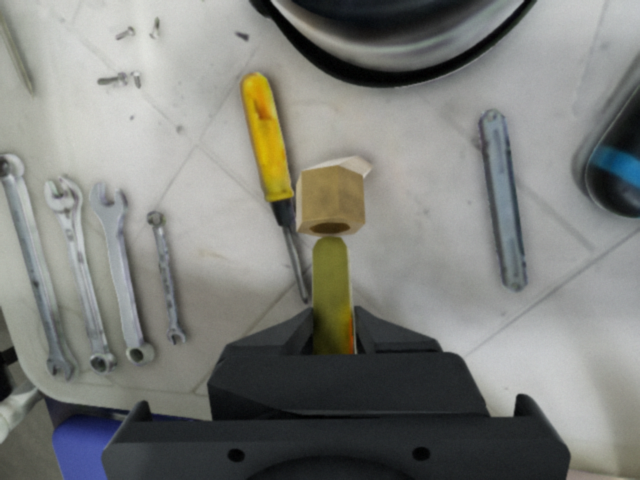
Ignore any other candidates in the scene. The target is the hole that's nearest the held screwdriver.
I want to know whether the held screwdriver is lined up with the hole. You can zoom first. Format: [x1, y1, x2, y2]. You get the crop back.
[220, 170, 440, 390]
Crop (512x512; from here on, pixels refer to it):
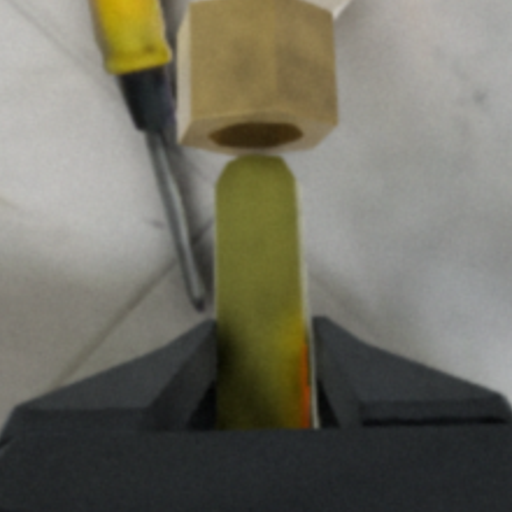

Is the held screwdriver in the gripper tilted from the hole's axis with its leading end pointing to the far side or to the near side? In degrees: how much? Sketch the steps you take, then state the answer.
If it were straight, the held screwdriver would be seen about 75° from end-on
It's seen about 70° from end-on
Its tail end leans 75 - 70 = 5° to the near side, so its leading end points to the far side
Answer: 5° to the far side

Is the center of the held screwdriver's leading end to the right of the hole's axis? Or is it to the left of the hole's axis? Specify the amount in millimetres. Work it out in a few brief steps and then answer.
Leading end at (256,160), hole at (255,135)
Gap along the axis ≈ 5.1 mm
Pushed straight in, it lands at (255,139)
Its miss has a component of 0.2 px left
Scale that way ≈ 4.44 px/mm
Offset = 0.2 / 4.44 = 0.0 mm
Answer: 0.0 mm

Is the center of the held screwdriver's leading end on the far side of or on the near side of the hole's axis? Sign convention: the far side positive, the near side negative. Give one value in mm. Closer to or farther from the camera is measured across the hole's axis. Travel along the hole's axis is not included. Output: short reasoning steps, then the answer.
Leading end at (256,160), hole at (255,135)
Gap along the axis ≈ 5.1 mm
Pushed straight in, it lands at (255,139)
Its miss has a component of 3.2 px to the far side
Scale that way ≈ 1.26 px/mm
Offset = 3.2 / 1.26 = 2.5 mm
Answer: 2.5

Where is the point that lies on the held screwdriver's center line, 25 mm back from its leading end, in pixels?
(259,269)

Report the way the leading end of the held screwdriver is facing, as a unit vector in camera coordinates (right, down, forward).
[-0.02, -0.94, 0.33]

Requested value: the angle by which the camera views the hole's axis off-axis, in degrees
73

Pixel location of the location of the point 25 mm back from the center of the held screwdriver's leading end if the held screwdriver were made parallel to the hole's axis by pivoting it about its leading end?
(259,271)
